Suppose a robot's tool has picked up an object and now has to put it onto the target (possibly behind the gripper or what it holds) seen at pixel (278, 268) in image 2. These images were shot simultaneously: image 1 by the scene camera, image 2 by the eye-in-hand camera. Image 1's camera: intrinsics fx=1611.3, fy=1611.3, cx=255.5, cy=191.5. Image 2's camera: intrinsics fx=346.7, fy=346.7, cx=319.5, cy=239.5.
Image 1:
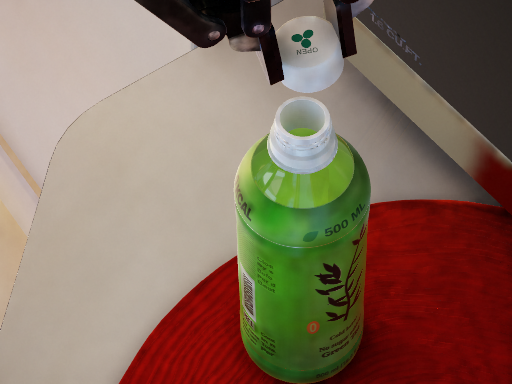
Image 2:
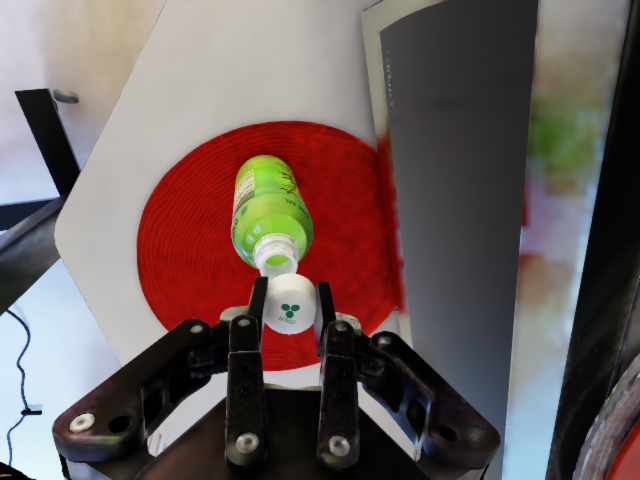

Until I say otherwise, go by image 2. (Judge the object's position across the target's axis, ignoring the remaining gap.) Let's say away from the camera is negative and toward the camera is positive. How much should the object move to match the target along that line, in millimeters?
-1.0 mm
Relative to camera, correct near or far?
Far
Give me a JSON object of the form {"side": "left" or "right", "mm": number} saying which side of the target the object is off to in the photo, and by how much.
{"side": "right", "mm": 4.4}
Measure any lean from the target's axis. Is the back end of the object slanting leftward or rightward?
It slants leftward.
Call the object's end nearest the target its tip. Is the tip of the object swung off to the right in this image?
Yes.
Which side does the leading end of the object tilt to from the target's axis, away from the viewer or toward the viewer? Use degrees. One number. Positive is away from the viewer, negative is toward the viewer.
+2
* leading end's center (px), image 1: x=310, y=65
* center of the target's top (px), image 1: x=302, y=117
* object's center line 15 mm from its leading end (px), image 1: x=306, y=45
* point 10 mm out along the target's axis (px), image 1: x=302, y=104
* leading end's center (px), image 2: x=290, y=294
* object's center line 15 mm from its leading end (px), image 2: x=290, y=310
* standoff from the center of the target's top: 33.7 mm
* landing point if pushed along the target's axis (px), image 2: x=284, y=266
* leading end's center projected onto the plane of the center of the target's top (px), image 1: x=309, y=112
